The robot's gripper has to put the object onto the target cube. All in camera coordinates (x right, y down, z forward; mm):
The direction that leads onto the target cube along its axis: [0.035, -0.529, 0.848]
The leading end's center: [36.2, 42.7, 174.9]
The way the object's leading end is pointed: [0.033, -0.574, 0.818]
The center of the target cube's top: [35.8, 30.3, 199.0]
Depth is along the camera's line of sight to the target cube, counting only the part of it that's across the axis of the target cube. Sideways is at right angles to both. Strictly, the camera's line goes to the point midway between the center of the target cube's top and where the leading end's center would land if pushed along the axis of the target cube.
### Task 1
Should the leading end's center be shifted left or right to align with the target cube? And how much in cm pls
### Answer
Left, 0.2 cm
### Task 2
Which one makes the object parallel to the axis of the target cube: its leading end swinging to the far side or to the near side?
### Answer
Far side
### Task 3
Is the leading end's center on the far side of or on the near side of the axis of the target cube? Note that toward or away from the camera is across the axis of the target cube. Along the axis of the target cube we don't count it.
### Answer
Near side
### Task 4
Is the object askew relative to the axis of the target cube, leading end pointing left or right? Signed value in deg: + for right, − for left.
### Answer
+1
